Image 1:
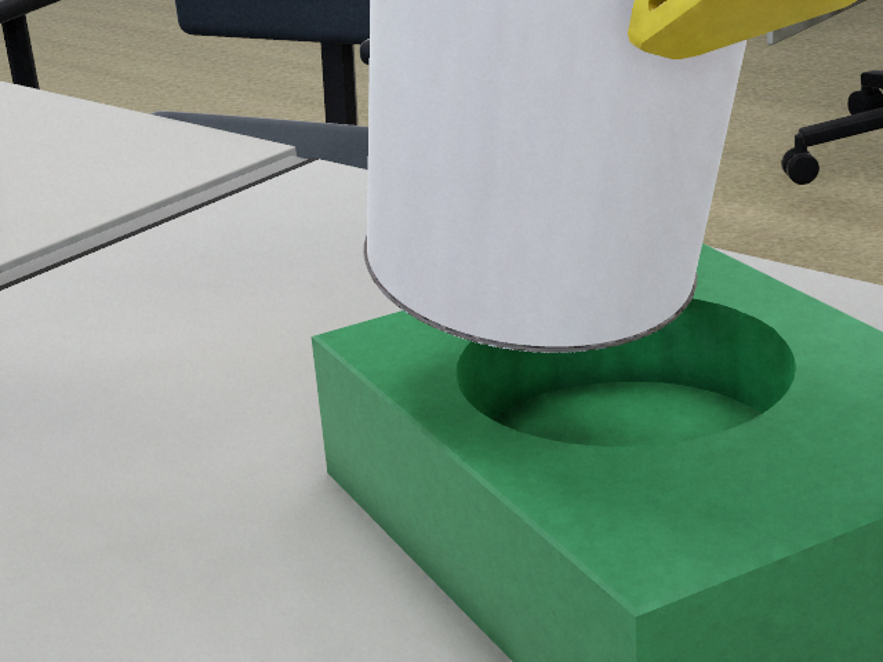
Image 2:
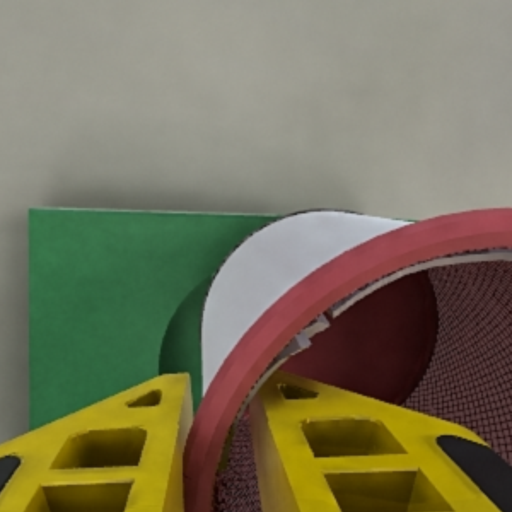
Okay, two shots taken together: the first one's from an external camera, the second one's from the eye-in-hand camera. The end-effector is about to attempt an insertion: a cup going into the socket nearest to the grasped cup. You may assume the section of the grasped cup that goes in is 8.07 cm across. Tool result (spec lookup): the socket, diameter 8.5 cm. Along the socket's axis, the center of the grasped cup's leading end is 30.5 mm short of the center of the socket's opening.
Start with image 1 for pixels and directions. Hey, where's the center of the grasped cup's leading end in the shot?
(529, 263)
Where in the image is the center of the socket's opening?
(623, 362)
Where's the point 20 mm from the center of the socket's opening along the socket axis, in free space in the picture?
(622, 289)
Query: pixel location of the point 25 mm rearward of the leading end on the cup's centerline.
(540, 171)
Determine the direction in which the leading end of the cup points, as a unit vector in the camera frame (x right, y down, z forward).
[-0.07, 0.83, 0.55]
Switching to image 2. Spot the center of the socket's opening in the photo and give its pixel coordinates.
(264, 363)
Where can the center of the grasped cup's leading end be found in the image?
(318, 328)
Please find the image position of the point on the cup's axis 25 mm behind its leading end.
(340, 353)
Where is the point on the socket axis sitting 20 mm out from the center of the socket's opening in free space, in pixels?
(284, 381)
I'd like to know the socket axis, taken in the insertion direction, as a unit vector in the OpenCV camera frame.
[-0.21, -0.13, 0.97]
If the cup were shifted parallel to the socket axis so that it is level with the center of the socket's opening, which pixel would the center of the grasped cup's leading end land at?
(283, 309)
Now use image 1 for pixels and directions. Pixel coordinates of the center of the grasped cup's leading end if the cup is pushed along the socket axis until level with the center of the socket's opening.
(535, 376)
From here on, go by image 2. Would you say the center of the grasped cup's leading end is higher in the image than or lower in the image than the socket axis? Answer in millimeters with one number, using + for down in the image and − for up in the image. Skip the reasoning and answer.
-21.7
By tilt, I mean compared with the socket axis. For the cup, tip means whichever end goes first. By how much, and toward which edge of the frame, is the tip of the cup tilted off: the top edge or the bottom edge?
3° toward the top edge
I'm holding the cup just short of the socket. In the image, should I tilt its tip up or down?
Down
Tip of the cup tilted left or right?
Right
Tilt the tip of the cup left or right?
Left
